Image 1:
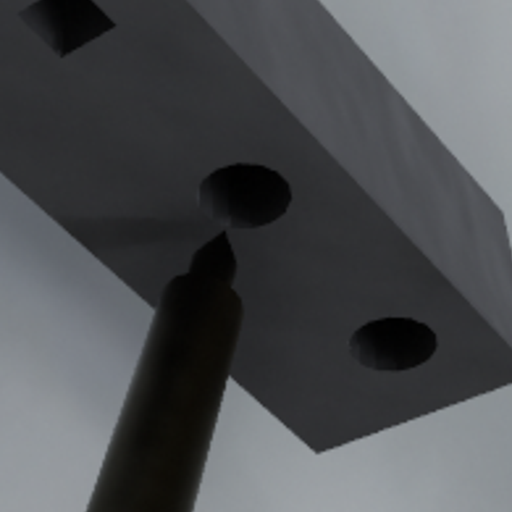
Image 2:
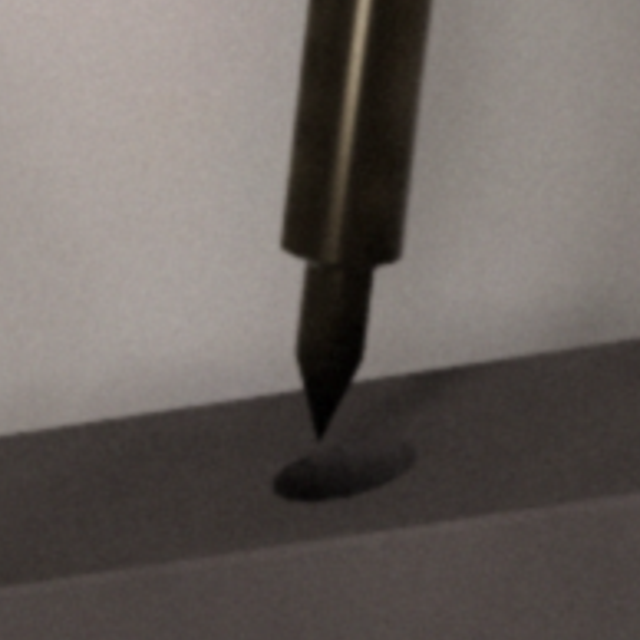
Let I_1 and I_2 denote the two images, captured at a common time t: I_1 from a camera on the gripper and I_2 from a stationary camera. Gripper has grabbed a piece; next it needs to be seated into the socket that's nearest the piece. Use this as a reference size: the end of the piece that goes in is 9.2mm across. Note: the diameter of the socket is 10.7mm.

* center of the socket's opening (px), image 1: [244, 196]
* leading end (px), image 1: [224, 229]
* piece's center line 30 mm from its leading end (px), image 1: [173, 398]
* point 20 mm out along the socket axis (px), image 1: [250, 336]
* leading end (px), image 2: [318, 443]
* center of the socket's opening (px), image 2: [345, 468]
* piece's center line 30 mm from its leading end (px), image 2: [365, 51]
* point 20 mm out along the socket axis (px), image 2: [294, 199]
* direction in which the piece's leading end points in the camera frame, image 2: [-0.13, 0.99, 0.09]
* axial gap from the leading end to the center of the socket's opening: 0 mm
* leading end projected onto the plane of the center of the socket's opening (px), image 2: [319, 450]
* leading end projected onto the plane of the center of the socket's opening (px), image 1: [224, 226]
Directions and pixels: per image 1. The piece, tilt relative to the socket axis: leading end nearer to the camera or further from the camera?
further
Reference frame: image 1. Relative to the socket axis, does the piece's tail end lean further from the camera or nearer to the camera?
nearer
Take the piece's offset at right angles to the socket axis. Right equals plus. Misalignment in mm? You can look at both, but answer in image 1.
-2 mm
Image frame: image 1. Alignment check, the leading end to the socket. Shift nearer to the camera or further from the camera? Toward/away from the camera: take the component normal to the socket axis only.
nearer
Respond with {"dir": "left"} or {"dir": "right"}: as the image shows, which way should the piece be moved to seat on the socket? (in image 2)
{"dir": "right"}
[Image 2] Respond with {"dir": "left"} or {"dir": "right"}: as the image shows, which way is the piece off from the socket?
{"dir": "left"}
